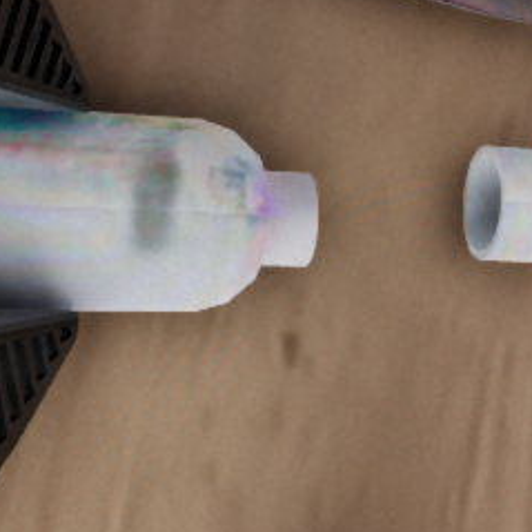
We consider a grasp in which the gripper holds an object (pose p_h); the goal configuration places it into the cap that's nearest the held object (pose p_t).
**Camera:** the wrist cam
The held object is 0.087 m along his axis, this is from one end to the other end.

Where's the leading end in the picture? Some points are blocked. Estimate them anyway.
(306, 219)
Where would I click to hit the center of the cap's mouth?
(482, 202)
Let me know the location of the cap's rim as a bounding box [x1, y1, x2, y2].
[465, 154, 501, 251]
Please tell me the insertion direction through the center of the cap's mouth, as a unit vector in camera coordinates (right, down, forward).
[0.93, 0.05, 0.36]
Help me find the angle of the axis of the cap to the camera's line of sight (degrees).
68.9
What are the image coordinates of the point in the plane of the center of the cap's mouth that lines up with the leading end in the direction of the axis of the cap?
(477, 228)
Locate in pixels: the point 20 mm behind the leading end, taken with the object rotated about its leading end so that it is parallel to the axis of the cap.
(183, 213)
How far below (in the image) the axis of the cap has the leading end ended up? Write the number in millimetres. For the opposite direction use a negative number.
4
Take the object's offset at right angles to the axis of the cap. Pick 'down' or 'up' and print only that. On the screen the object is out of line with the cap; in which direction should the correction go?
up
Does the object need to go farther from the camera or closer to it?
Closer to the camera, by 2 mm.
